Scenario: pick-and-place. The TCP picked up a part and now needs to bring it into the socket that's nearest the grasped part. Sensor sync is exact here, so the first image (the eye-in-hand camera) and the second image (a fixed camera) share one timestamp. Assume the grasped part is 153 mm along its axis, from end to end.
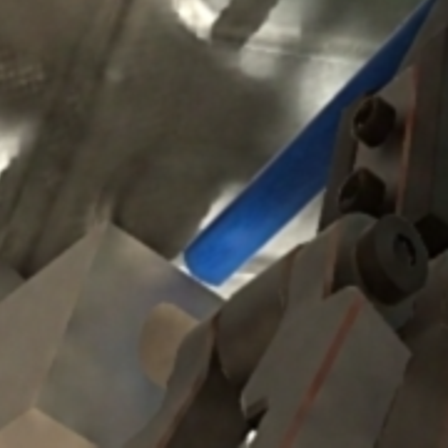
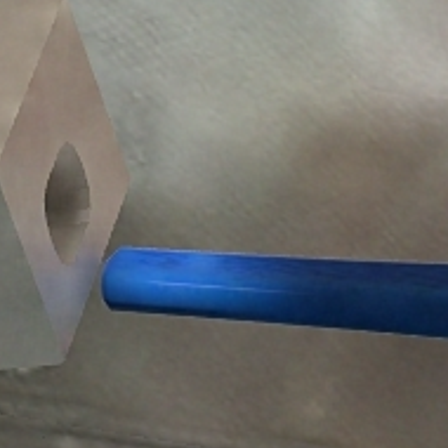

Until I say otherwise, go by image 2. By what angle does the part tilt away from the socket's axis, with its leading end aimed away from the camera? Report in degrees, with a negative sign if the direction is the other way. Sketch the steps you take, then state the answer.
If it were straight, the part would be seen about 70° from end-on
It's seen about 77° from end-on
Its rear end leans 77 - 70 = 7° further from the camera, so its leading end points nearer to the camera
Answer: -7

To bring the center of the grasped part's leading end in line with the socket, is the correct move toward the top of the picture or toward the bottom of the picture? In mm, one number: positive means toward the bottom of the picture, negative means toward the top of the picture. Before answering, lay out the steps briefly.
Leading end at (104, 278), socket at (67, 203)
Gap along the axis ≈ 0.6 mm
Pushed straight in, it lands at (100, 279)
Its miss has a component of 78.2 px toward the bottom of the picture
Scale that way ≈ 8.32 px/mm
Offset = 78.2 / 8.32 = 9.4 mm
Answer: -9.4

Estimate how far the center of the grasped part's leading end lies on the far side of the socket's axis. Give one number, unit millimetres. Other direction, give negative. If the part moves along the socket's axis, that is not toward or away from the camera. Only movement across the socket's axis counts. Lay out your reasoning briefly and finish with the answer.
Image 2: leading end at (104, 278), socket at (67, 203)
Image 1: leading end at (198, 270), socket at (180, 353)
Let g be the gap along the axis, d the offset away from image 2's camera, and s the offset downward in image 2
s ≈ 9.4 mm
In image 2 it looks 3.6 mm out along the axis: 0.94 g + 0.35 d = 3.6
In image 1 it looks -9.1 mm across the axis (down is positive): -1.0 d - 0.06 s = -9.1
Solving: g = 0.7 mm, d = 8.5 mm
Answer: 8.5

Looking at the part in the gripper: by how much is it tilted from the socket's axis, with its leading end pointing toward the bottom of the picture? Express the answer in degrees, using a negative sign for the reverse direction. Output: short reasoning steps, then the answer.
Leading end at (104, 278)
30 mm back along its center line: (349, 292)
If it were straight, that would be at (340, 256)
The difference has a component of 37.5 px toward the bottom of the picture
At about 8.4 px/mm, that's 37.5 / 8.4 = 4.5 mm
Its rear end leans asin(4.5 / 30) = 9° that way, so its leading end points toward the top of the picture
Answer: -9
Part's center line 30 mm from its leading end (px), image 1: (313, 160)
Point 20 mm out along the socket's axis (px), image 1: (258, 301)
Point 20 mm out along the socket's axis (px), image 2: (225, 187)
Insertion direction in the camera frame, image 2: [-0.92, 0.10, 0.39]
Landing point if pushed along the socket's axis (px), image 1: (196, 272)
